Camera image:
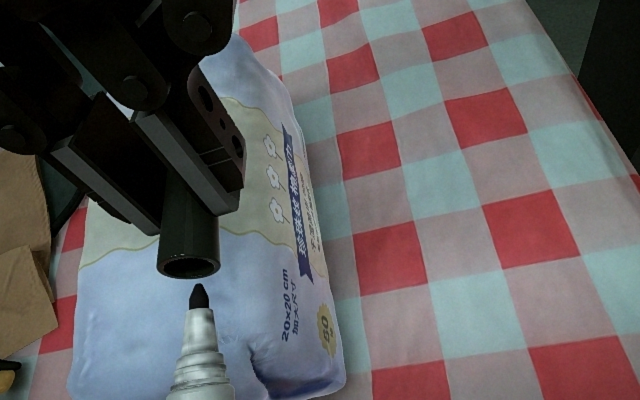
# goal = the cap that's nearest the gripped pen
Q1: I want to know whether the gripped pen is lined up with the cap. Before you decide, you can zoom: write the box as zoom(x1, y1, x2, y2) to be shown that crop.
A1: zoom(120, 230, 280, 390)
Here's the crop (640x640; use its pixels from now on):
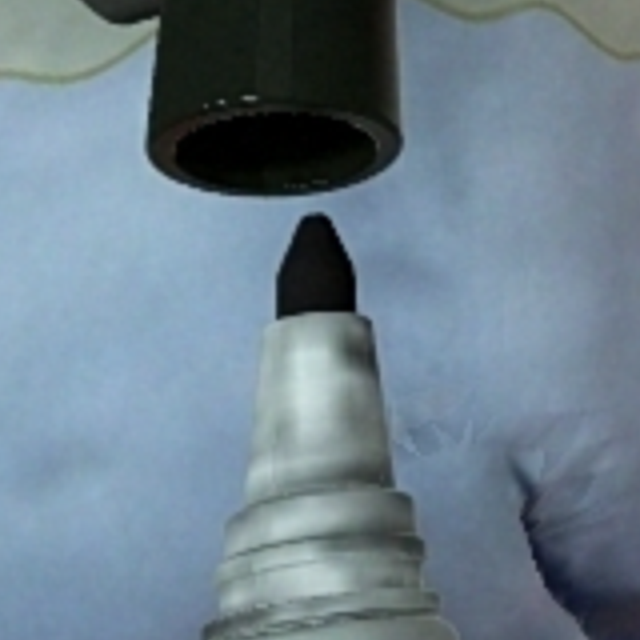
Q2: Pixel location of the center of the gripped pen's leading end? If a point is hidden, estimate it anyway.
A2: (314, 216)
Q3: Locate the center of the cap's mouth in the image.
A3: (277, 153)
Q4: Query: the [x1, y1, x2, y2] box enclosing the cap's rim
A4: [174, 113, 375, 189]
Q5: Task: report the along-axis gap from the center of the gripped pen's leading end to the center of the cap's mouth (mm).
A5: 3
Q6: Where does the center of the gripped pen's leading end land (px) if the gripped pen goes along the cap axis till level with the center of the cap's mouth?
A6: (315, 174)
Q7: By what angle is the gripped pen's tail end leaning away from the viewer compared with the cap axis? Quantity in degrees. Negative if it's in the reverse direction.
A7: 1
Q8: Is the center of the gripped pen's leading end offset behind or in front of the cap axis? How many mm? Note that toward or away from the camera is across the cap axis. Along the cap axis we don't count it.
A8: 4 mm behind
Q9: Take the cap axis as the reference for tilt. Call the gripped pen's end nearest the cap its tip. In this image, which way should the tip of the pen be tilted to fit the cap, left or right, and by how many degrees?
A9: Right, 2 degrees
